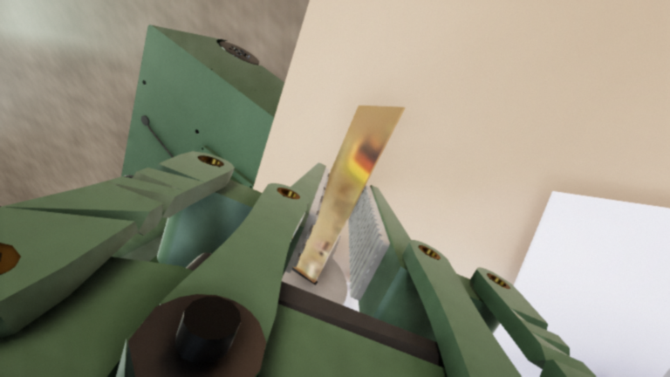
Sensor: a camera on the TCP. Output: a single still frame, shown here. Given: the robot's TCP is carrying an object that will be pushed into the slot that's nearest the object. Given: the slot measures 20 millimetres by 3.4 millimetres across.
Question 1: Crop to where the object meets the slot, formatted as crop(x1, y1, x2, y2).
crop(240, 180, 370, 310)
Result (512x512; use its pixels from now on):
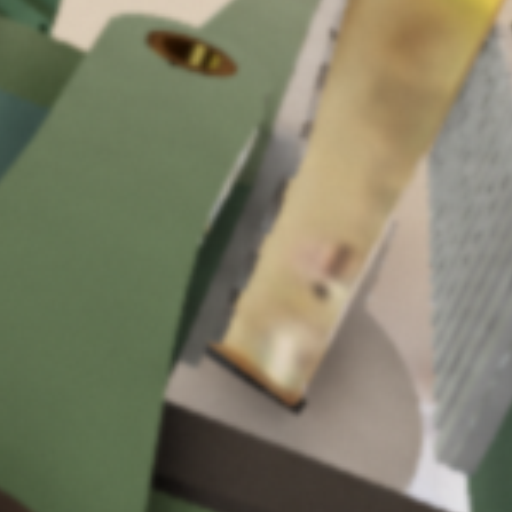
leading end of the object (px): (248, 369)
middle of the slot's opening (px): (248, 373)
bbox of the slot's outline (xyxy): [189, 332, 307, 415]
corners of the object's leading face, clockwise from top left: (198, 336), (208, 329), (299, 403), (290, 411)
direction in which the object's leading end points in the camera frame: [-0.38, 0.85, 0.36]
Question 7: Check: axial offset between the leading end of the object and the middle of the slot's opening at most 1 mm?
yes
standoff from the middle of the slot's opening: 0.07 cm
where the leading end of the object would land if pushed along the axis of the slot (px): (246, 372)
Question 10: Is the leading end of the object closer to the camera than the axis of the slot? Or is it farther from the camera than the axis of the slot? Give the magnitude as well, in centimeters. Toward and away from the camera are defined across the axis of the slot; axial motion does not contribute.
0.00 cm
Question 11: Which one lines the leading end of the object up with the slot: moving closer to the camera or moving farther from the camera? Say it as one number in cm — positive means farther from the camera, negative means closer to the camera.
0.00
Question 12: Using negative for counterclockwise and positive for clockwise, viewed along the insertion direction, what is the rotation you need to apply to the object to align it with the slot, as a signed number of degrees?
-11.4°
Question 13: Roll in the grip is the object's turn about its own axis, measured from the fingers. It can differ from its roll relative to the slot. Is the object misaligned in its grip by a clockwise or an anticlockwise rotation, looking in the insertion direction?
Clockwise
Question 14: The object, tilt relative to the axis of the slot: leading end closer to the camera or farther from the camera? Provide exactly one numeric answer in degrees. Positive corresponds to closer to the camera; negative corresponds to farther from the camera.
5.8
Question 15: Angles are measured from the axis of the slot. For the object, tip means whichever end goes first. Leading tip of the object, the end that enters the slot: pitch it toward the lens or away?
Away
